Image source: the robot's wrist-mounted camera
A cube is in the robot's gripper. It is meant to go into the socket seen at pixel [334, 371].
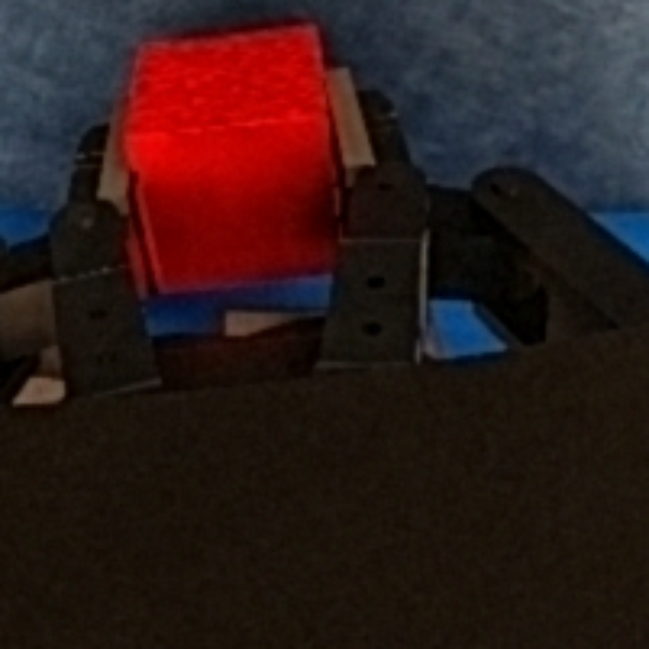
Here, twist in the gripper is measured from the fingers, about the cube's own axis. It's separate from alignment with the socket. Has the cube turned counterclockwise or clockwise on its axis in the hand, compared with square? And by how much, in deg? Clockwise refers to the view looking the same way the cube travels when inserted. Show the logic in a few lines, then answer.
Across its leading end, its midline runs from (164, 237) to (336, 219)
Square in the fingers, that would run from (164, 239) to (336, 218)
So it's rolled about 2° clockwise
Answer: clockwise, 2 deg
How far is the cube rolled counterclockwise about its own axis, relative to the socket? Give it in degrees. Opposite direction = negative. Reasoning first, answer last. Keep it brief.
Across its leading end, its midline runs from (164, 237) to (336, 219)
Matched to the socket, that would run from (164, 239) to (336, 218)
So it's rolled about 1° clockwise
Answer: -1
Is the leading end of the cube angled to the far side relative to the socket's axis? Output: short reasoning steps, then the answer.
If it were straight, the cube would be seen about 61° from end-on
It's seen about 53° from end-on
Its rear end leans 61 - 53 = 8° to the near side, so its leading end points to the far side
Answer: yes
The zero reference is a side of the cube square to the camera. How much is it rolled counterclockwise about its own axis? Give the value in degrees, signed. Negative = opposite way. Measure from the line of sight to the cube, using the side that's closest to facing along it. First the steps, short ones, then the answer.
Across its leading end, its midline runs from (164, 237) to (336, 219)
Square to the camera, that would run from (164, 242) to (335, 215)
So it's rolled about 5° clockwise
Answer: -5
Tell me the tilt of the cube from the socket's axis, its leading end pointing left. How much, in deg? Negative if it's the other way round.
-8
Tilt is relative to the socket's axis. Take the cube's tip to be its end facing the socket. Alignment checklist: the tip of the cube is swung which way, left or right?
right
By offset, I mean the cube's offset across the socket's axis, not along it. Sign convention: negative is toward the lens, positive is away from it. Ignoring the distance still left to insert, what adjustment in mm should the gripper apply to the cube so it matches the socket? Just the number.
-23.2
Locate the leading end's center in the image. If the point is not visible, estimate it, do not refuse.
(250, 229)
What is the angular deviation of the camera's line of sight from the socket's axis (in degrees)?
53 deg
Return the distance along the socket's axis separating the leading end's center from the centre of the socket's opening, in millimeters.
16.7 mm
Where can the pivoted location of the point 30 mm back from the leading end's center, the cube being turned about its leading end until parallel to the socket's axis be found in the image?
(255, 88)
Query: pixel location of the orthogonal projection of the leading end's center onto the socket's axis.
(341, 296)
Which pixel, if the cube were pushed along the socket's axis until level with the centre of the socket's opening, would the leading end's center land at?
(247, 299)
